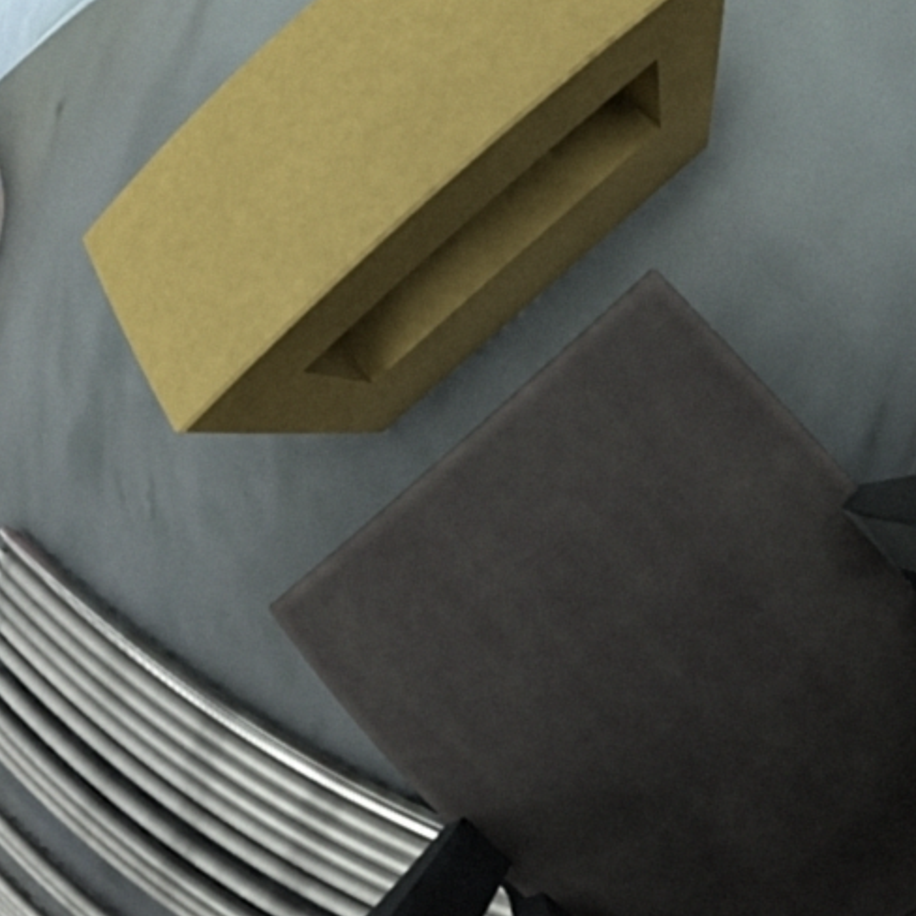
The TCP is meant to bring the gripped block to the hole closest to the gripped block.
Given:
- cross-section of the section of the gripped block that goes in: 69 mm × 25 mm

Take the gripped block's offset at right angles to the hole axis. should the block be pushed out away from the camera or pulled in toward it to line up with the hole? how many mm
pushed out away from the camera, 7 mm
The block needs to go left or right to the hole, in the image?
Right
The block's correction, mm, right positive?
24 mm
